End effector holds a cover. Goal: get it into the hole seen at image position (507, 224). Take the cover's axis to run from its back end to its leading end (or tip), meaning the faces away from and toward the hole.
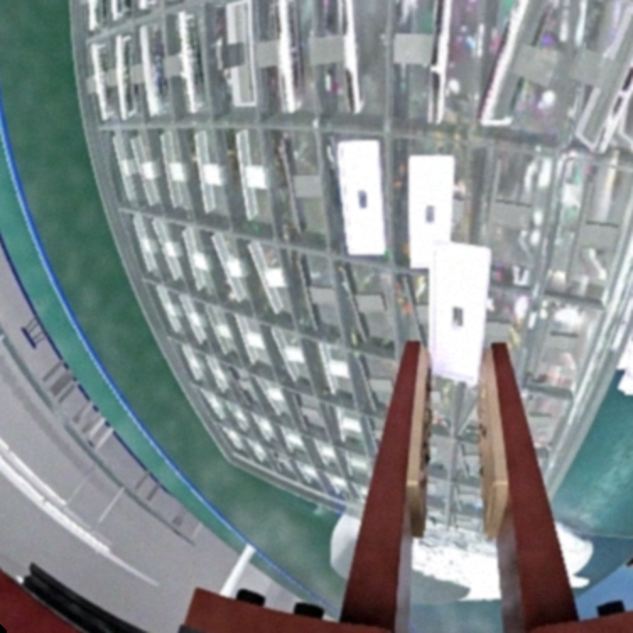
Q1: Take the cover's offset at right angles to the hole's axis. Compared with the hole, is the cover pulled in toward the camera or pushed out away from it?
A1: Pushed out
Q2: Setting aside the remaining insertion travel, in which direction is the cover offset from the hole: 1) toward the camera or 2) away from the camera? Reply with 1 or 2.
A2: 2
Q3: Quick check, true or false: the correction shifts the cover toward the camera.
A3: True
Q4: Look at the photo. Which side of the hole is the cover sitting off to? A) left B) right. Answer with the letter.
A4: A
